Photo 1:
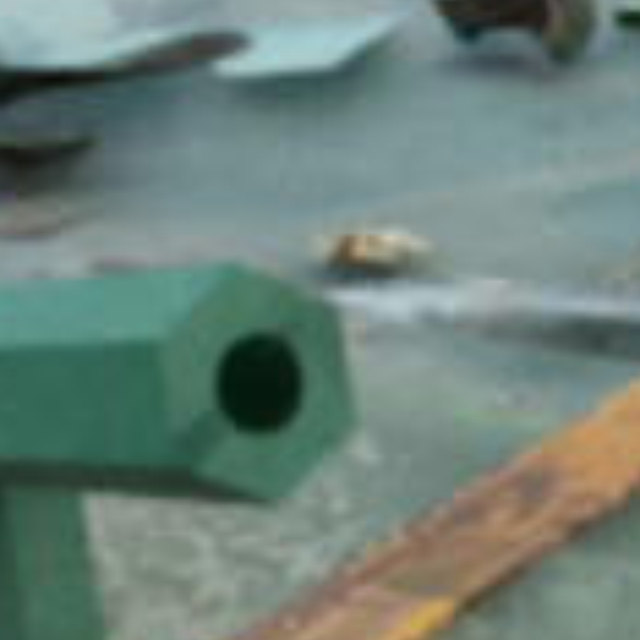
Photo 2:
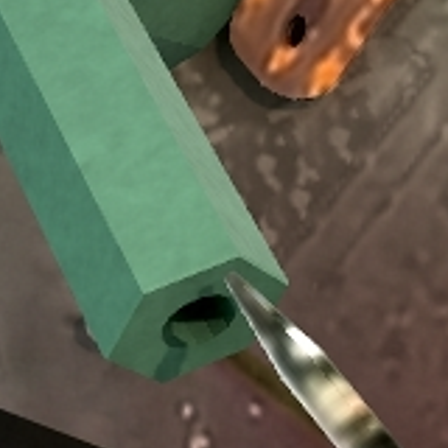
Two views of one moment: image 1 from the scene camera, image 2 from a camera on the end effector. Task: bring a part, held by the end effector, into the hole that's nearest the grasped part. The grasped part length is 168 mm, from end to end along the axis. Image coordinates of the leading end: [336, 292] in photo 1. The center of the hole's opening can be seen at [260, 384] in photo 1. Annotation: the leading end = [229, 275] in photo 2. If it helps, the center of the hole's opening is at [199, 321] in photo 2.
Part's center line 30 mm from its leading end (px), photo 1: [576, 321]
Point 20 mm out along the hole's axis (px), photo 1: [383, 382]
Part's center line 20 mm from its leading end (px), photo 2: [335, 406]
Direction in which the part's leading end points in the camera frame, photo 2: [-0.63, -0.69, 0.36]
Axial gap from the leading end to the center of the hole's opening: 2.3 mm
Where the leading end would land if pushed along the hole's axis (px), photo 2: [221, 260]
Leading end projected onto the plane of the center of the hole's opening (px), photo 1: [322, 293]
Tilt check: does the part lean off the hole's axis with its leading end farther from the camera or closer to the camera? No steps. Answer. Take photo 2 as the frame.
Closer
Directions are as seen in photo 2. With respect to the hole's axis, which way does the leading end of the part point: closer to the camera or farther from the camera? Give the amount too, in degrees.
Closer, 5°
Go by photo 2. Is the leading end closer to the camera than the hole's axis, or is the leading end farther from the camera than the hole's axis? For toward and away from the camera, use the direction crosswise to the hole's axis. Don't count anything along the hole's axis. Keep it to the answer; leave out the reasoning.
Closer
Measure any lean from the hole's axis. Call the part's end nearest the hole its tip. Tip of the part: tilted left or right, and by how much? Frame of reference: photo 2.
Left by 9°
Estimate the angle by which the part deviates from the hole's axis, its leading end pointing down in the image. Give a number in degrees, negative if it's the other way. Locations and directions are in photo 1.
-7
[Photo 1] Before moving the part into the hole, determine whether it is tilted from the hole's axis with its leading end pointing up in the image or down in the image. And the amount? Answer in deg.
Up, 7°
